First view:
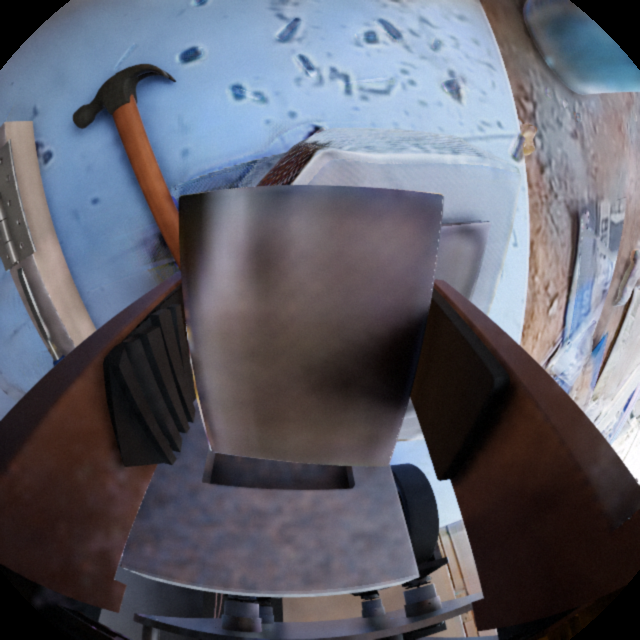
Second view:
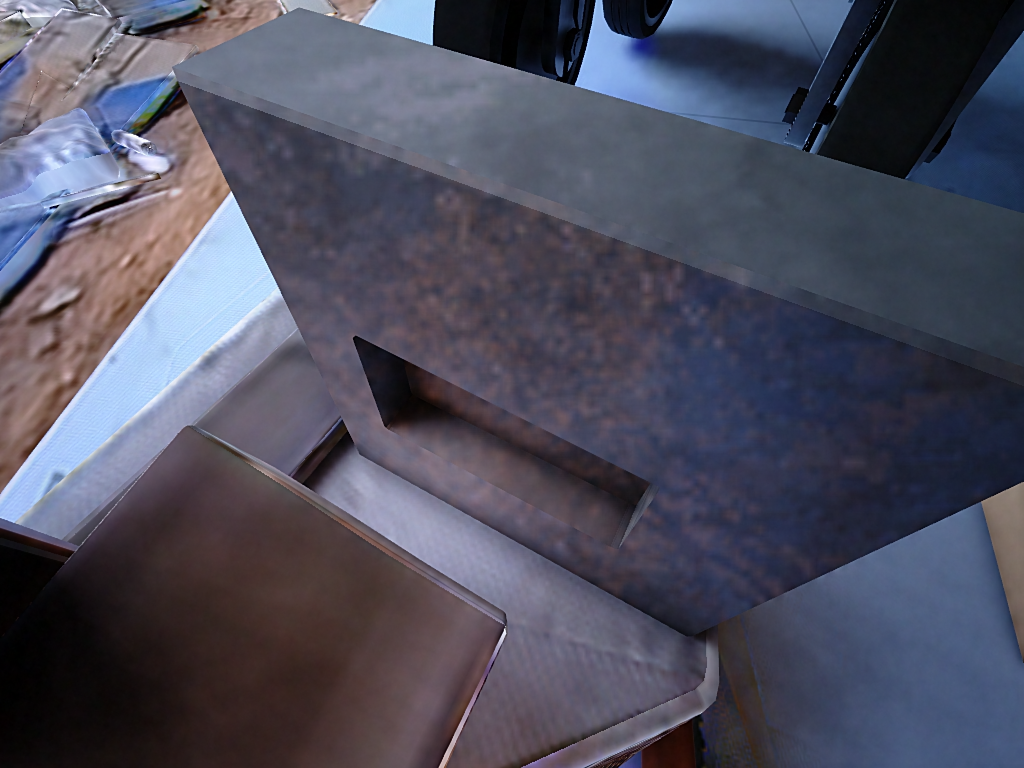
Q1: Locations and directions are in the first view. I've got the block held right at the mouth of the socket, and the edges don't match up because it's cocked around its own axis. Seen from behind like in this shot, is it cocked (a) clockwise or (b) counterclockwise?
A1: a
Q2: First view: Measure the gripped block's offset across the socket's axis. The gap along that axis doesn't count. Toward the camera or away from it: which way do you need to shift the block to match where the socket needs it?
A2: Away
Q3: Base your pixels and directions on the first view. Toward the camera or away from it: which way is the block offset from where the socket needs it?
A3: Toward
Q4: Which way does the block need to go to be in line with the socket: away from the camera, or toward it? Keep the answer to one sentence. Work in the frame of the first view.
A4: It needs to go away from the camera.
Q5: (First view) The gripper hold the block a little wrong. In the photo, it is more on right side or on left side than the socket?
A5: Right side
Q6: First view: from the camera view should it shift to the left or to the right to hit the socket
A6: to the left
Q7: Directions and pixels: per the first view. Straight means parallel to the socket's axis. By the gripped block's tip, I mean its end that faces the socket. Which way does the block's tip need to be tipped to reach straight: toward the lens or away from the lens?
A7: Away from the lens, by 11°.
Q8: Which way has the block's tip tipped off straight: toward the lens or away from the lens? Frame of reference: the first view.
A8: Toward the lens, by 11°.
